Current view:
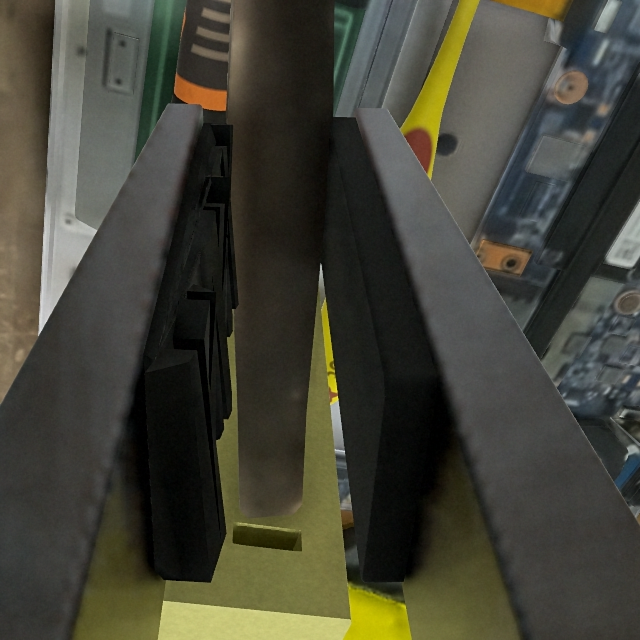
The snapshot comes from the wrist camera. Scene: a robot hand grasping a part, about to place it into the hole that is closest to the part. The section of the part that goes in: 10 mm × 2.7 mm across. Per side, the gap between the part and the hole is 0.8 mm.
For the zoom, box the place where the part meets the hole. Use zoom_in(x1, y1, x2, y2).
zoom_in(120, 330, 390, 600)
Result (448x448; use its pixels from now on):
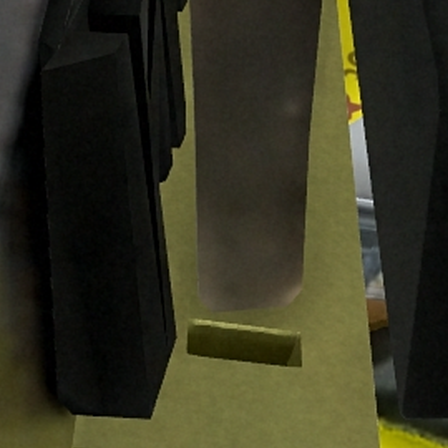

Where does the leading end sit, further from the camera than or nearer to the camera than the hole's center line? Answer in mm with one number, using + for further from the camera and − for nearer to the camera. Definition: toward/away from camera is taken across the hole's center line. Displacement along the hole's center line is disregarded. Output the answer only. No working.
1

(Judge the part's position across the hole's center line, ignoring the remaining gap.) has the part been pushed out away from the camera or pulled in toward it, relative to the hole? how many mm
pushed out away from the camera, 1 mm

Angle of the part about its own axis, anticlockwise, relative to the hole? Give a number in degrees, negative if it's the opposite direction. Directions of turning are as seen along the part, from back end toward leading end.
5.0

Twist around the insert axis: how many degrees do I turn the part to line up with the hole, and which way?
5.0°, clockwise

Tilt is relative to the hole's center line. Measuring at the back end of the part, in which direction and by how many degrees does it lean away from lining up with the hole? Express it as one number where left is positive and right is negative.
+12.4°

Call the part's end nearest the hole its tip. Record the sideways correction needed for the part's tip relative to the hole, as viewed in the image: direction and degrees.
Left, 12.4°

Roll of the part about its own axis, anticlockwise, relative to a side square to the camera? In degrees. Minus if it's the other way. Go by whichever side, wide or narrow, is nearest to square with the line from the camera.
6.3

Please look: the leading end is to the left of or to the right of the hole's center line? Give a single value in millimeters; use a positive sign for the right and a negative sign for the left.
-1

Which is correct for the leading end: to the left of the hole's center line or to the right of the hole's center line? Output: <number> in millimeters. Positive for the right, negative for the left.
-1

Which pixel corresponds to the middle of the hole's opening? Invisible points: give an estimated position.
(244, 343)

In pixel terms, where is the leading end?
(249, 301)

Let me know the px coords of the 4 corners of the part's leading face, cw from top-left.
(201, 295), (294, 288), (296, 306), (203, 314)

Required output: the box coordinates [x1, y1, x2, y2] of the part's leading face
[201, 288, 296, 314]

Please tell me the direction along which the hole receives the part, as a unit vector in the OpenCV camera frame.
[-0.27, 0.78, 0.57]

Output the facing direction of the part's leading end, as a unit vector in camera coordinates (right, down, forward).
[-0.06, 0.82, 0.56]

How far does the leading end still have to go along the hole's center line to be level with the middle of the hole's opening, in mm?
4 mm

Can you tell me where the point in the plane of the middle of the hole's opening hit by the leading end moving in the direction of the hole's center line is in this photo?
(239, 328)
